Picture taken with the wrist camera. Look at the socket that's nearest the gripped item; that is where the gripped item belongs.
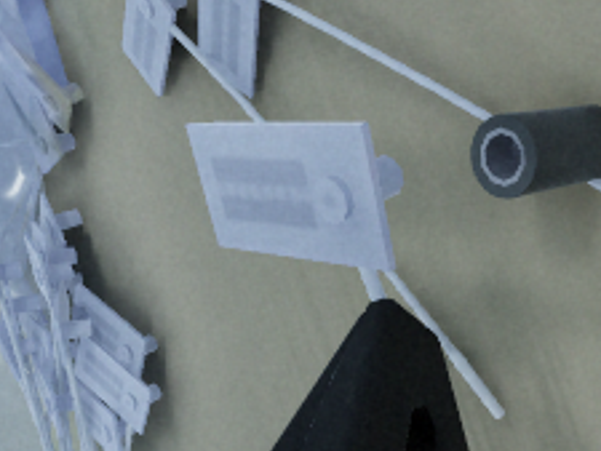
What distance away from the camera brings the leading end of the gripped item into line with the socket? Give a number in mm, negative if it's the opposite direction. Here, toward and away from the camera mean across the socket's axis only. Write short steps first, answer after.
Leading end at (387, 175), socket at (502, 157)
Gap along the axis ≈ 27.1 mm
Pushed straight in, it lands at (503, 156)
Its miss has a component of 0.8 px toward the camera
Scale that way ≈ 4.63 px/mm
Offset = 0.8 / 4.63 = 0.2 mm
Answer: +0.2

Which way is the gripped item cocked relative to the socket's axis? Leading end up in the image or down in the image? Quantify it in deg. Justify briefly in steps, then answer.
Leading end at (387, 175)
10 mm back along its center line: (339, 196)
If it were straight, that would be at (335, 184)
The difference has a component of 12.9 px down in the image
At about 7.37 px/mm, that's 12.9 / 7.37 = 1.8 mm
Its back end leans asin(1.8 / 10) = 10° that way, so its leading end points up in the image
Answer: 10° up

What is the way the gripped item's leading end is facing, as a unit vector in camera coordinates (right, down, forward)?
[0.61, -0.39, 0.69]
